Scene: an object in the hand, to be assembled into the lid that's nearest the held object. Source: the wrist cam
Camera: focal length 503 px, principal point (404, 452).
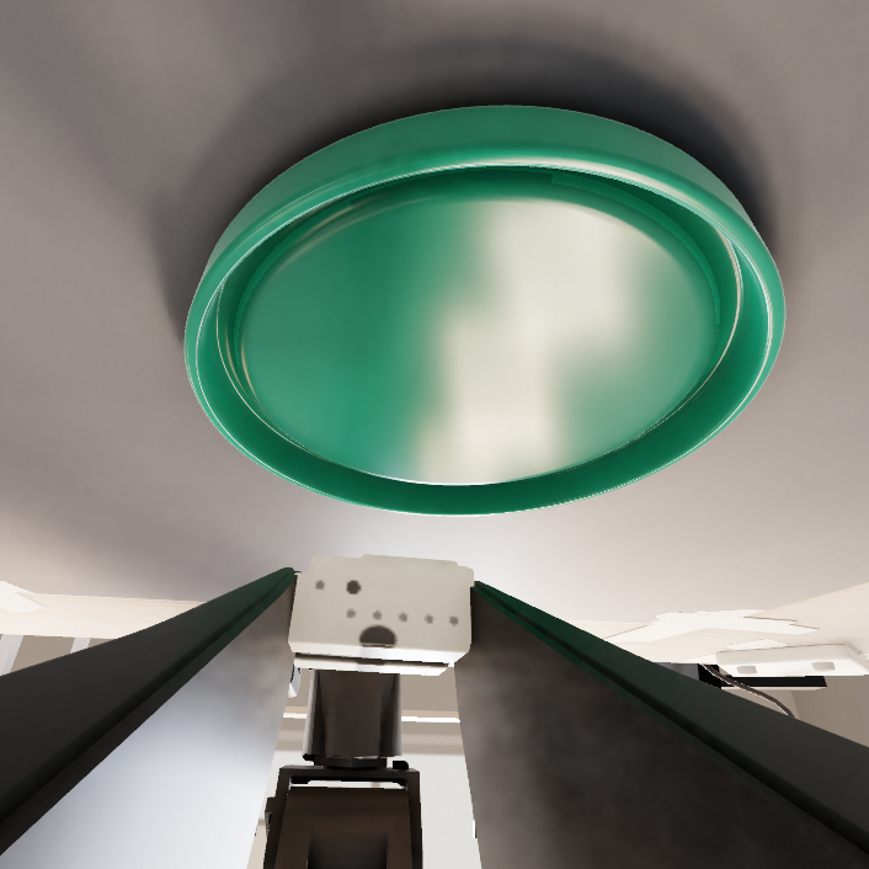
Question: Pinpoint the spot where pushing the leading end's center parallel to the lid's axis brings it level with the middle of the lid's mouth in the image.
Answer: (393, 438)

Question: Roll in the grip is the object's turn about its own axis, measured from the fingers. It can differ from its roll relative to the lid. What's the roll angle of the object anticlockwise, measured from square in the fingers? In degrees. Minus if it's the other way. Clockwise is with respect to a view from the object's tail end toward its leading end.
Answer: 0

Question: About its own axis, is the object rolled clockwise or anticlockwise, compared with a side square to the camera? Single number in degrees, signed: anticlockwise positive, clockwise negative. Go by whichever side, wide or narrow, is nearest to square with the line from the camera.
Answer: -4

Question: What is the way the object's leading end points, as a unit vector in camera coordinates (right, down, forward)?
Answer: [0.04, -0.85, 0.52]

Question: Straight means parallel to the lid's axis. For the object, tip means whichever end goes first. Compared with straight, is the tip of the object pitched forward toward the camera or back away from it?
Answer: The tip is pitched back away from the camera.

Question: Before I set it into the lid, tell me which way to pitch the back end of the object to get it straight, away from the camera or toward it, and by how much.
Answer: Away from the camera by 2°

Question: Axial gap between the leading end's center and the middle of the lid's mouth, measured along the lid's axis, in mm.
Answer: 25.8 mm

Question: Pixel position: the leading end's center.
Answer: (387, 576)

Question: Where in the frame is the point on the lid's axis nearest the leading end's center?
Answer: (472, 564)

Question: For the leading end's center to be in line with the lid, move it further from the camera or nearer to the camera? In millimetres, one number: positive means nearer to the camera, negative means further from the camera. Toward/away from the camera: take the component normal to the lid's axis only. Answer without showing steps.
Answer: 7.2

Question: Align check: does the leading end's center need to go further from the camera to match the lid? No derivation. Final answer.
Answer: no

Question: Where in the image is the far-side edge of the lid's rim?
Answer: (454, 514)

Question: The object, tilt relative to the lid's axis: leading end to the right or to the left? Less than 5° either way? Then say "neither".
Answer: neither

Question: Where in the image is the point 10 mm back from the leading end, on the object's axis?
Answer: (383, 641)

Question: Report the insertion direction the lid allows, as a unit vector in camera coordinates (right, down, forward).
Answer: [0.02, -0.87, 0.49]

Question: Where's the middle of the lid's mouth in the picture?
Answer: (466, 417)
